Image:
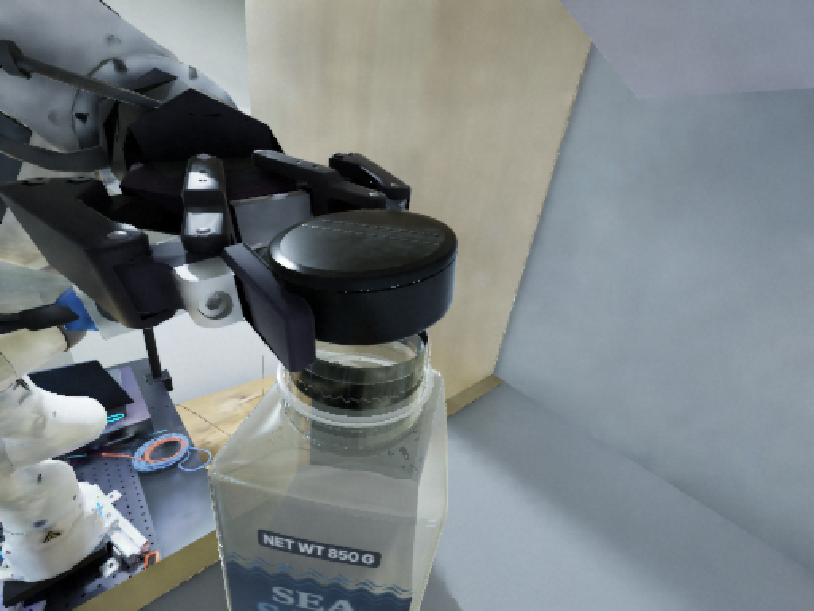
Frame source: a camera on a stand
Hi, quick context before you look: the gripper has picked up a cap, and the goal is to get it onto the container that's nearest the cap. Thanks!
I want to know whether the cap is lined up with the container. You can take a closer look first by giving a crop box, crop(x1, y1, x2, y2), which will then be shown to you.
crop(250, 210, 550, 510)
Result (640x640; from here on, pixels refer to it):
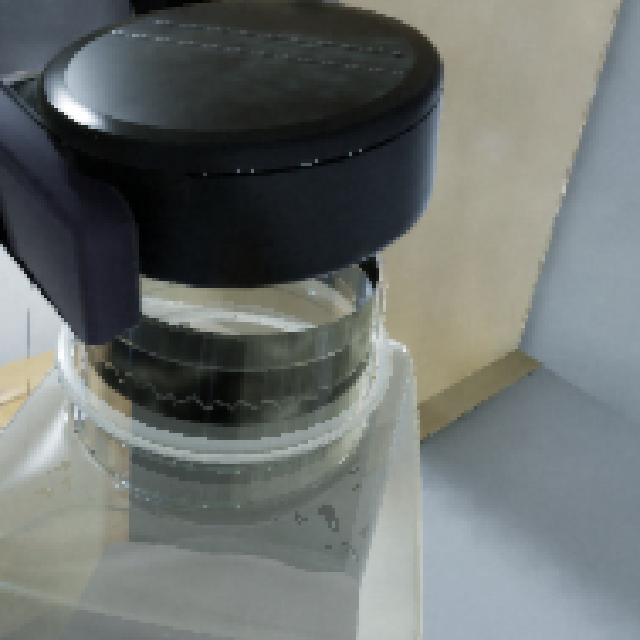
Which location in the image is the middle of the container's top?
(239, 251)
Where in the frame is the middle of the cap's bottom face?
(256, 173)
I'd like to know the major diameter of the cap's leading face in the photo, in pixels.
365 px
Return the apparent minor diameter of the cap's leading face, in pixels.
191 px
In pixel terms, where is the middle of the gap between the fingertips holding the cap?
(309, 207)
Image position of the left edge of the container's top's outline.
(82, 238)
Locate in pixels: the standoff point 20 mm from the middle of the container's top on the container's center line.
(250, 133)
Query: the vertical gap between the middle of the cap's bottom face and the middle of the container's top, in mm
13.6 mm
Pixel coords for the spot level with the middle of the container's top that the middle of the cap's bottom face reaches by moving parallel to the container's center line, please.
(248, 251)
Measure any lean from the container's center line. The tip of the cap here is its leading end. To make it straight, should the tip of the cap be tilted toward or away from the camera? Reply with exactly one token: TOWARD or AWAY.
TOWARD
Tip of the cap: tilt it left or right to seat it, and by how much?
Left by 10°
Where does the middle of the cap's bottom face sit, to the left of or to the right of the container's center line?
right
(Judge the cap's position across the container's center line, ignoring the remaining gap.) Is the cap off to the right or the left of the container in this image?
The right
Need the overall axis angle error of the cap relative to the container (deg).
14°
